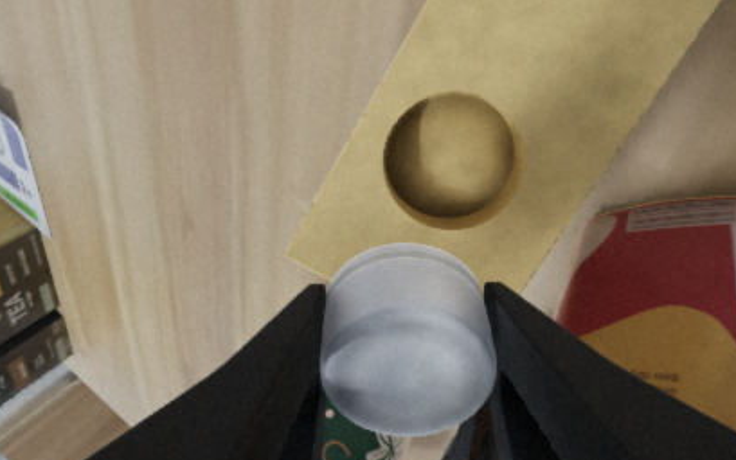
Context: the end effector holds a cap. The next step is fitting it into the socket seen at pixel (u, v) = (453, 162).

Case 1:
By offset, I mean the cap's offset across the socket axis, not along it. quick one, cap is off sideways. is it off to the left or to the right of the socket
to the left

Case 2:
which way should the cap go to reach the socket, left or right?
right

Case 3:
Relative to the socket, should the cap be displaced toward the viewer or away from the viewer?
Toward the viewer

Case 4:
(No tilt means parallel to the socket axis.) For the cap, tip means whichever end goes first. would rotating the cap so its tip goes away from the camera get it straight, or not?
yes

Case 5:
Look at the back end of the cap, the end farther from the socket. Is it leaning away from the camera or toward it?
Away

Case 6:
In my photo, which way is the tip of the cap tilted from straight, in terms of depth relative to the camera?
Toward the camera
